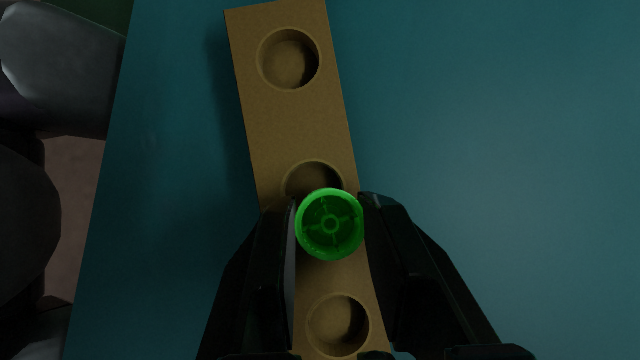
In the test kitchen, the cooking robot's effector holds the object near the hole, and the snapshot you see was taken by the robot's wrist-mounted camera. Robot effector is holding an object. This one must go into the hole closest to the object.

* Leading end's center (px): (327, 218)
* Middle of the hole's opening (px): (313, 191)
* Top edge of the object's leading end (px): (327, 187)
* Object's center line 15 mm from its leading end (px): (330, 224)
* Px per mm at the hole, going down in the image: 2.3
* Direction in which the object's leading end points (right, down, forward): [-0.03, 0.01, 1.00]
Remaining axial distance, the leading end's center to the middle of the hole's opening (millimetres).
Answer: Unclear when looking along the axis: roughly 2 to 15 mm. A look from the side would help.
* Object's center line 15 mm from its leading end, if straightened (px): (329, 224)
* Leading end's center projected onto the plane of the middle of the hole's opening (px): (327, 217)
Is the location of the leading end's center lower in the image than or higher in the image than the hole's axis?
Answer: Lower
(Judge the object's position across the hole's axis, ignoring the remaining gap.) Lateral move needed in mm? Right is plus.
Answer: -6.1 mm
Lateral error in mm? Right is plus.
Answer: 6.1 mm
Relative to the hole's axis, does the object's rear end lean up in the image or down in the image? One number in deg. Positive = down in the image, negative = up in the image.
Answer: 0
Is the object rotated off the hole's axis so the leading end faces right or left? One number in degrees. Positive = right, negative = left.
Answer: 0
